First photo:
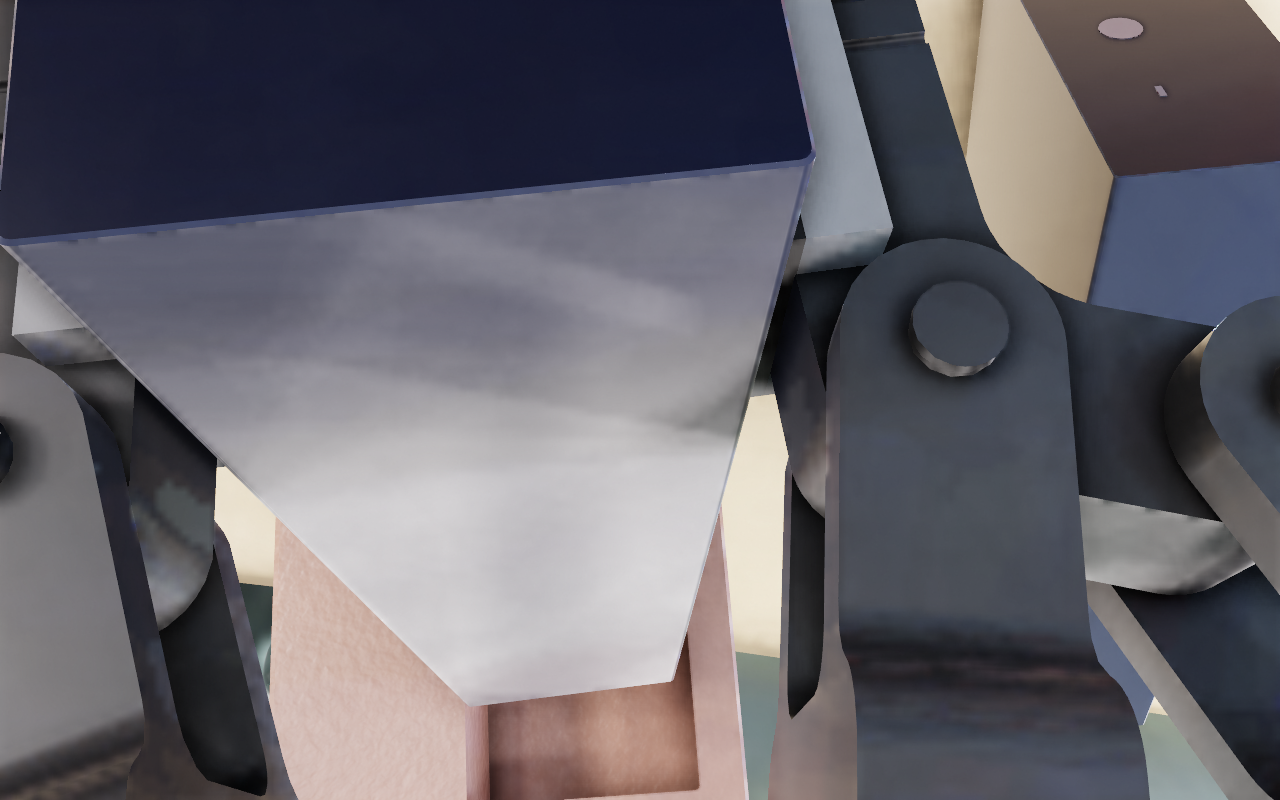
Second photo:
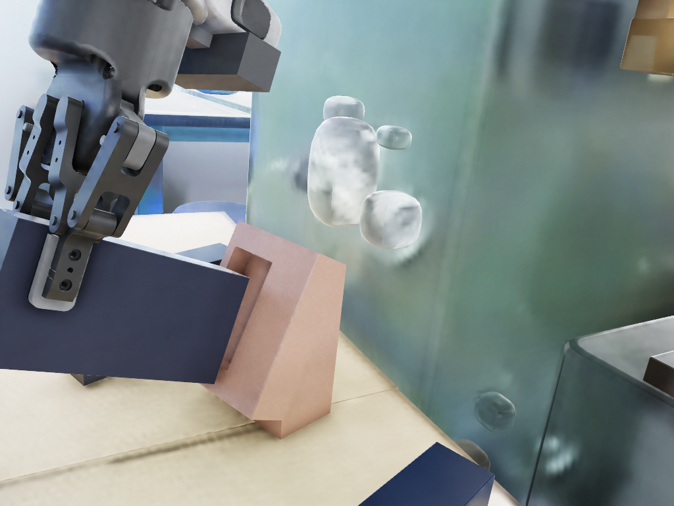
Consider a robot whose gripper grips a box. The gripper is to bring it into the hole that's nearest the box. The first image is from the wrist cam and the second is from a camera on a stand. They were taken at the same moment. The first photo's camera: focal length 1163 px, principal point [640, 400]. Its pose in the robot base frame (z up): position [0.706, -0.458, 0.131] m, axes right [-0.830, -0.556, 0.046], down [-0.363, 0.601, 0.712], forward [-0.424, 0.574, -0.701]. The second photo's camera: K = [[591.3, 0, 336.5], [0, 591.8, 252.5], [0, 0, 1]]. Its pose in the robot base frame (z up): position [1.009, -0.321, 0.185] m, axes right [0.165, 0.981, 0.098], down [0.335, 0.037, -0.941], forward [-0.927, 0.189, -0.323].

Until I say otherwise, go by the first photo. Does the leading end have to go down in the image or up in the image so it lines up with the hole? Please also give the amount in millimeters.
down, 13.4 mm
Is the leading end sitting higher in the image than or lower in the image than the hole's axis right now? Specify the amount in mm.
higher, 13.4 mm
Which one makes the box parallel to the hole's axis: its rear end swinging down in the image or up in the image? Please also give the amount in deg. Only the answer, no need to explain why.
down, 3 degrees
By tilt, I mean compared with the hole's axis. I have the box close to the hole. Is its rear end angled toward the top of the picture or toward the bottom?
Top
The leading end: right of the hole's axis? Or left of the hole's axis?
left
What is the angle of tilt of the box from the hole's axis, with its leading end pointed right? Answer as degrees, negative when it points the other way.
-5
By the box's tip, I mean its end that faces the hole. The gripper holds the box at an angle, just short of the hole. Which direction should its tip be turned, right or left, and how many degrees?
Right, 5 degrees
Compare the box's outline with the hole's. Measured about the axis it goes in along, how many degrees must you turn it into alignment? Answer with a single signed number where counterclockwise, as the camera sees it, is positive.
-3 degrees
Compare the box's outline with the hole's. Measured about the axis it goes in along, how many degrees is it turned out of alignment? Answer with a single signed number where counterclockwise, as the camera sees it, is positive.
+3 degrees
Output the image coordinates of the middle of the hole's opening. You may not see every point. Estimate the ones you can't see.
[570, 558]
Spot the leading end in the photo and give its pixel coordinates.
[549, 475]
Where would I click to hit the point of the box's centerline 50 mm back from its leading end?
[526, 362]
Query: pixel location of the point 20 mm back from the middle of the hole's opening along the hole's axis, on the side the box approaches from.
[554, 535]
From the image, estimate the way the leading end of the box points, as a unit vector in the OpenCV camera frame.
[-0.01, 0.37, 0.93]
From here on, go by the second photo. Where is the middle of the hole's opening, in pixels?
[231, 306]
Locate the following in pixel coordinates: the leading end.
[217, 323]
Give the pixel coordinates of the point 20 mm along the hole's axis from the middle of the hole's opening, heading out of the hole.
[211, 301]
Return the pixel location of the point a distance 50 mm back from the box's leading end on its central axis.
[157, 313]
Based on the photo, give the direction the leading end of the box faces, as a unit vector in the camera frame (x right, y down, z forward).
[0.62, 0.22, 0.75]
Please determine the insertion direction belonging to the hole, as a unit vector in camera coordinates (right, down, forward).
[0.54, 0.24, 0.81]
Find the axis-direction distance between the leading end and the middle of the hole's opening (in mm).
8.3 mm
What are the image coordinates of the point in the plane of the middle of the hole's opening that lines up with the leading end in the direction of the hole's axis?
[225, 325]
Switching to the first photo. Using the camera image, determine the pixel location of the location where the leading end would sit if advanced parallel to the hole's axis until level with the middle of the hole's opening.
[556, 486]
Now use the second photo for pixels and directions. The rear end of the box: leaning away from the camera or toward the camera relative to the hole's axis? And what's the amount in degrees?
away, 6 degrees
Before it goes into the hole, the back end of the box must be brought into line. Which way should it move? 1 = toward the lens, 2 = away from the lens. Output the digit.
1
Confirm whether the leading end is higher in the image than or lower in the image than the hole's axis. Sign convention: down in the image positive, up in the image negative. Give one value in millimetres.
13.7
